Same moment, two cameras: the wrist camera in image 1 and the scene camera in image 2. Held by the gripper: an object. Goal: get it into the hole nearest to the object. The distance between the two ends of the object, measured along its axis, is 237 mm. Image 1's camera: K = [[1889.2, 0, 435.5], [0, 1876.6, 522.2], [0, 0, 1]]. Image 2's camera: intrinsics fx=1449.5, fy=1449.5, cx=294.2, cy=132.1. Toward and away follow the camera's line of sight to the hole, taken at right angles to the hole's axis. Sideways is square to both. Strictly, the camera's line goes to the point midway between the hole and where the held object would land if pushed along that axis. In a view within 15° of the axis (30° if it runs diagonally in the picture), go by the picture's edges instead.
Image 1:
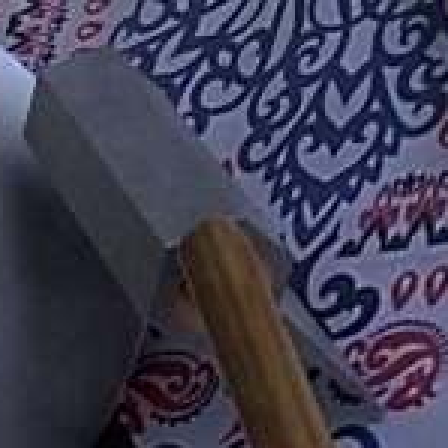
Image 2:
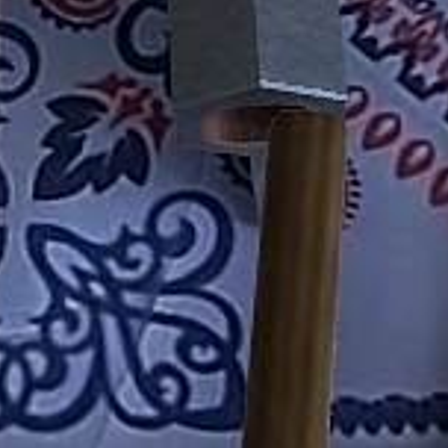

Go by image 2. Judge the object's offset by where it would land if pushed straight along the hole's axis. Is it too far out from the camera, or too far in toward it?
Too far in toward the camera, 8.0 mm.
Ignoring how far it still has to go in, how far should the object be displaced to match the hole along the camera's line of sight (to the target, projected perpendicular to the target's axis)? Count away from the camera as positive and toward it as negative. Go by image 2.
+8.0 mm
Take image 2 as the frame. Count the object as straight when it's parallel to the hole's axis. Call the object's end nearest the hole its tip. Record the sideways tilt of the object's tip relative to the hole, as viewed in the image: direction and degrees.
Right, 8°
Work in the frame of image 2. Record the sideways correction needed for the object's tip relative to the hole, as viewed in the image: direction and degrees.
Left, 8°
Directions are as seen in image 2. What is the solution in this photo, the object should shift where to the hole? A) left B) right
A
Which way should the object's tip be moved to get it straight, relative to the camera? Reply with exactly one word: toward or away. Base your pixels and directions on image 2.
toward
